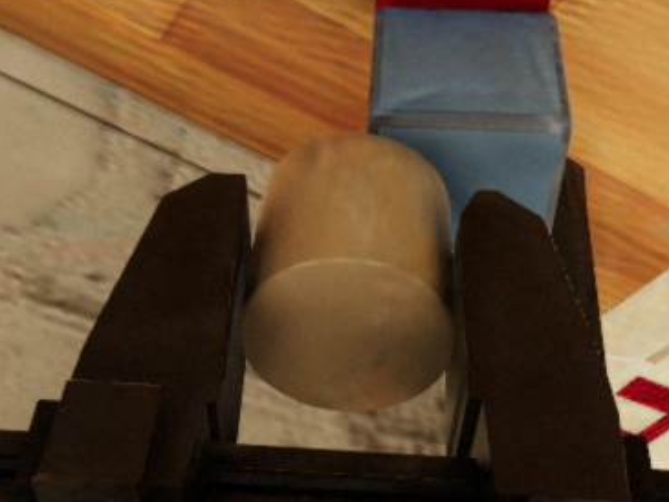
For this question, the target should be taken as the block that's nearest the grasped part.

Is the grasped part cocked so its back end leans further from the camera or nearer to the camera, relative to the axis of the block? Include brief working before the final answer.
If it were straight, the grasped part would be seen about 46° from end-on
It's seen about 39° from end-on
Its back end leans 46 - 39 = 7° nearer to the camera, so its leading end points further from the camera
So: nearer
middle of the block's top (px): [462, 191]
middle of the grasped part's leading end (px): [355, 208]
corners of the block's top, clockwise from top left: [367, 117], [575, 124], [547, 257], [365, 249]
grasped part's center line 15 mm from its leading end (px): [351, 272]
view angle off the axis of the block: 45°
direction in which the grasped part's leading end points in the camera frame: [0.05, -0.60, 0.80]
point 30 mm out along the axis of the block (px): [467, 349]
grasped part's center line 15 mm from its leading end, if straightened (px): [350, 282]
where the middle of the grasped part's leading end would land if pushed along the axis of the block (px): [356, 197]
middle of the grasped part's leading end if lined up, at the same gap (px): [463, 202]
